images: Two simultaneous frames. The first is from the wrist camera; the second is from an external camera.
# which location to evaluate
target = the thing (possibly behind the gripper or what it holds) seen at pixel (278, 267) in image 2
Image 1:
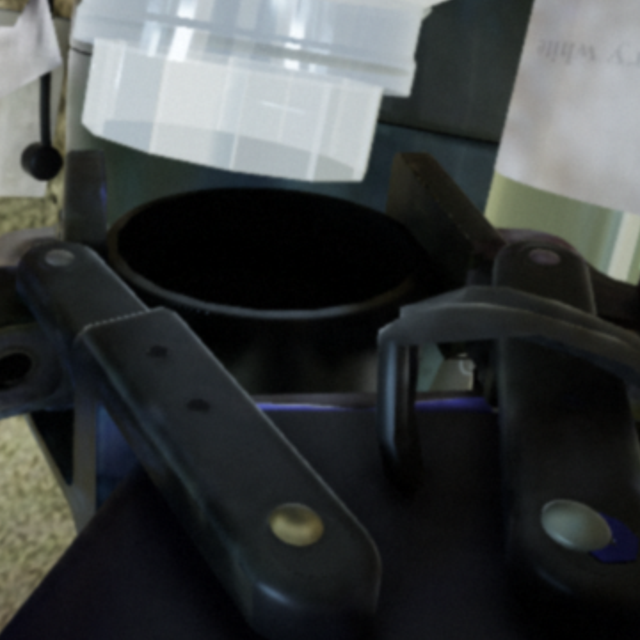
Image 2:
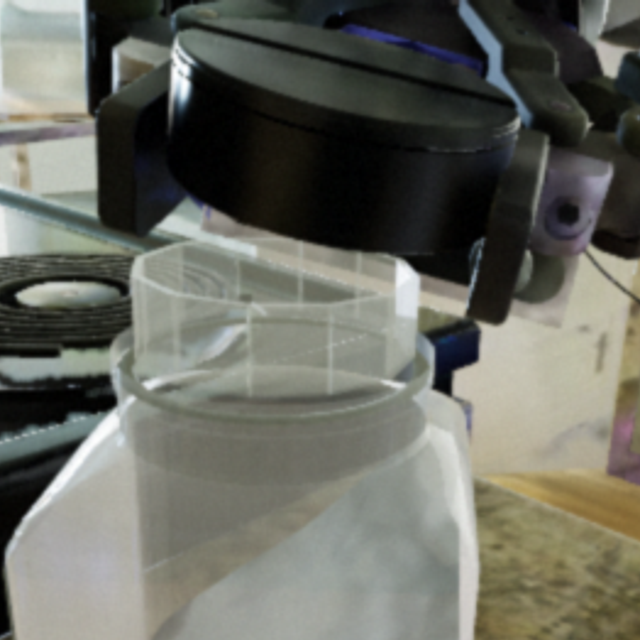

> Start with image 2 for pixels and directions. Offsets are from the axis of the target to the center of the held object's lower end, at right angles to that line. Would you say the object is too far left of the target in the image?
No
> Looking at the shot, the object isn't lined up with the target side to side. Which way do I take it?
Left
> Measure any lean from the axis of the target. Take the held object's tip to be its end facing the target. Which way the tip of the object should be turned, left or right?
It should be turned to the right.
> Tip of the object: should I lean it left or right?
Right.
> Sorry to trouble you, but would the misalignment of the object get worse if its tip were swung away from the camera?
Yes
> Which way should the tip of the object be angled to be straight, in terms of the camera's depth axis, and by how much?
Toward the camera, 11°
